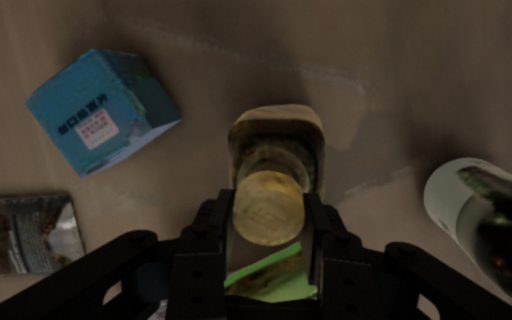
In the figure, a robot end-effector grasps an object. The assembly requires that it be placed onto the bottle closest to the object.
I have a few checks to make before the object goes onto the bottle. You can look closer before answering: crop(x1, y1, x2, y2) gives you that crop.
crop(220, 140, 330, 250)
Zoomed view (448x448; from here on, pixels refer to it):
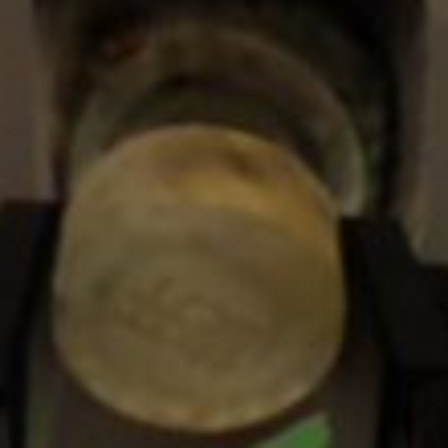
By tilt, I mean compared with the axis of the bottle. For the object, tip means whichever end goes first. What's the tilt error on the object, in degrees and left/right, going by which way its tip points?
9° left
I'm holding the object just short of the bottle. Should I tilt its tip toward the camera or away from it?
Away from the camera.
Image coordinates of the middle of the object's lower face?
(199, 239)
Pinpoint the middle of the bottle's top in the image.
(201, 217)
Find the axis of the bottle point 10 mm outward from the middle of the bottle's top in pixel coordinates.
(194, 246)
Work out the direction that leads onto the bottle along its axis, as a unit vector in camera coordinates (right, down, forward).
[0.11, -0.22, 0.97]
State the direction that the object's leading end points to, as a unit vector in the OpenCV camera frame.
[0.01, -0.47, 0.88]
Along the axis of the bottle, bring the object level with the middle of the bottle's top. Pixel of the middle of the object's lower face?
(204, 220)
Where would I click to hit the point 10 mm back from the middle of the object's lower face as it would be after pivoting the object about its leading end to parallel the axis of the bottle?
(192, 271)
